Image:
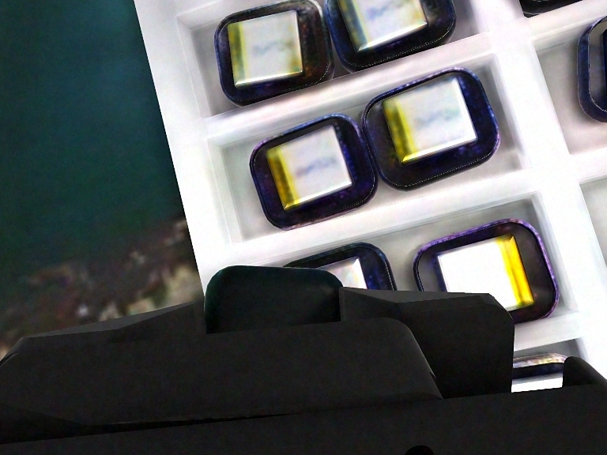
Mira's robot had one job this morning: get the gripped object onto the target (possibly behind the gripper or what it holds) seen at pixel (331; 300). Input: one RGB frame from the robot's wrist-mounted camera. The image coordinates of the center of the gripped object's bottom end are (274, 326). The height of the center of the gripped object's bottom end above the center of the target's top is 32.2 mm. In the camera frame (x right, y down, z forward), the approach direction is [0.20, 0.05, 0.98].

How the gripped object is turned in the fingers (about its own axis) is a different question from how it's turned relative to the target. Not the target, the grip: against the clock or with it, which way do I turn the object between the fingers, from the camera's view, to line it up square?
against
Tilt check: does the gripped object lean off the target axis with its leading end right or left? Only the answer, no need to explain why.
left
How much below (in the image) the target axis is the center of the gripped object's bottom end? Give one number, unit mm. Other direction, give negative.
6
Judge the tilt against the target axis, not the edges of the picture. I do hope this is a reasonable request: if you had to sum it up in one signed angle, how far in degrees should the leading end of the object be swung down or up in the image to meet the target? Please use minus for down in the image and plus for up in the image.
+5°
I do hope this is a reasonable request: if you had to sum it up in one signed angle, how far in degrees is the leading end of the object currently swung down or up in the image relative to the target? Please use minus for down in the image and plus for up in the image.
-5°
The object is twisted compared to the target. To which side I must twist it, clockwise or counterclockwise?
Counterclockwise
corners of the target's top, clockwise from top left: (285, 276), (358, 255), (379, 324), (304, 344)
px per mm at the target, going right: 2.6
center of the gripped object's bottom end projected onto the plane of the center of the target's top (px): (295, 315)
